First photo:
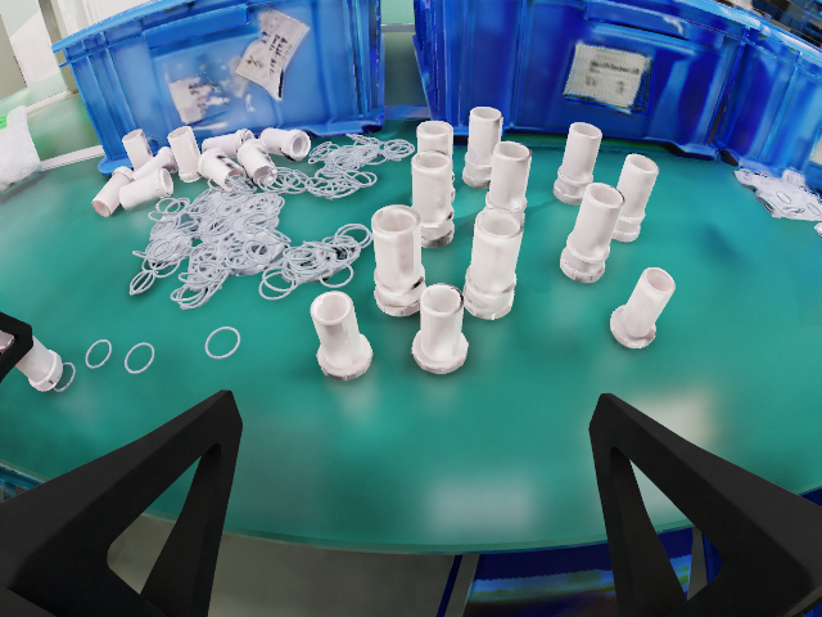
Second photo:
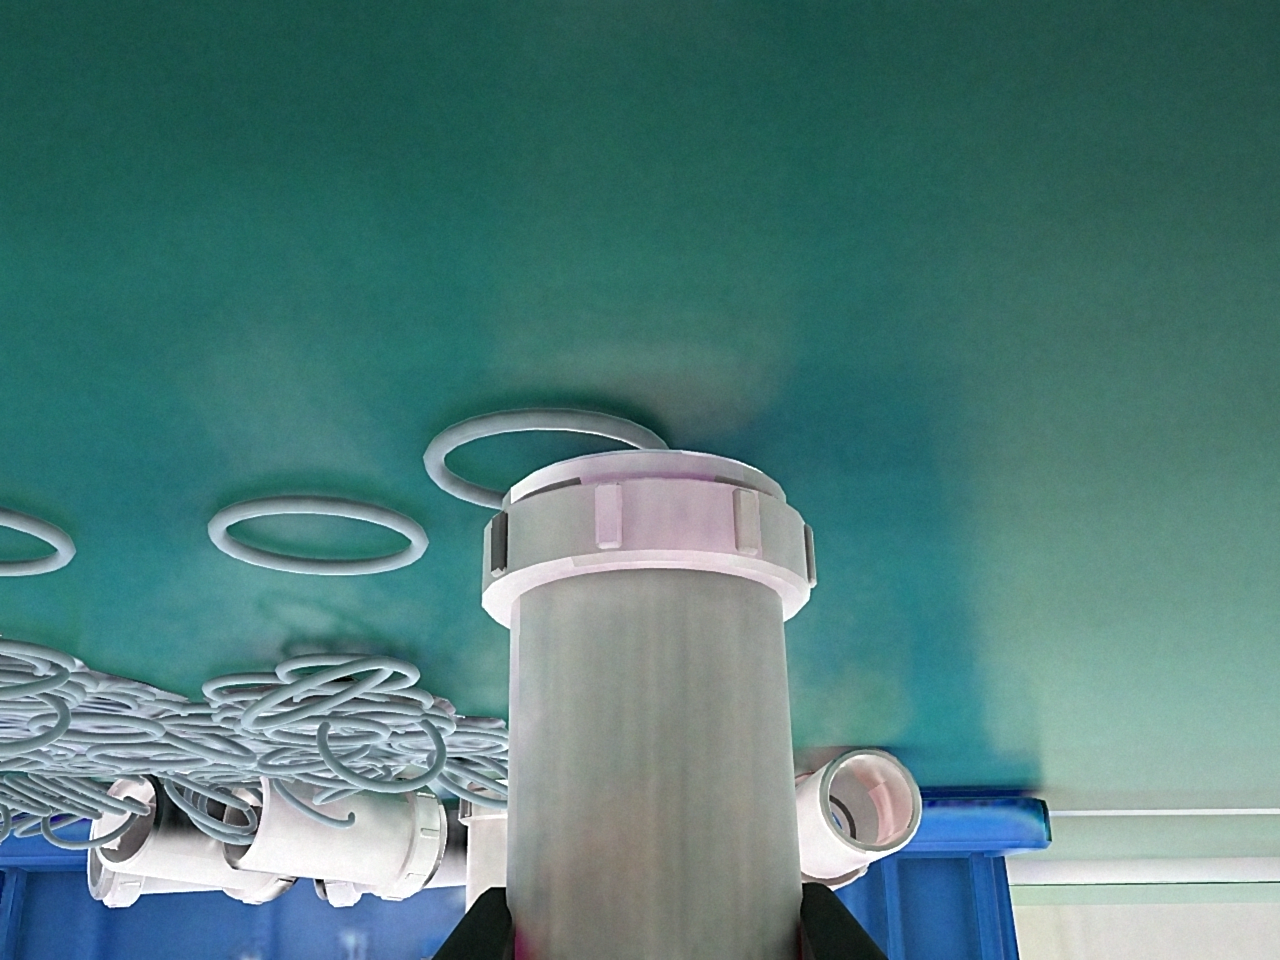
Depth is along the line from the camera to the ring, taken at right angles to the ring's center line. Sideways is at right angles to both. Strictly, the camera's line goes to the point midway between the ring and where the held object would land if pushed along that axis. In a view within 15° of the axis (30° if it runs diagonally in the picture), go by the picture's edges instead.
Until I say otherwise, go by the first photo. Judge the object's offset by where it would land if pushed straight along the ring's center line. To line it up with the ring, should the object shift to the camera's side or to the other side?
the camera's side
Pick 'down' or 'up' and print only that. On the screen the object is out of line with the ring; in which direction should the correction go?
up
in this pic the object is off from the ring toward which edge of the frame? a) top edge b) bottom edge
b
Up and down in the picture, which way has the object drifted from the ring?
Down
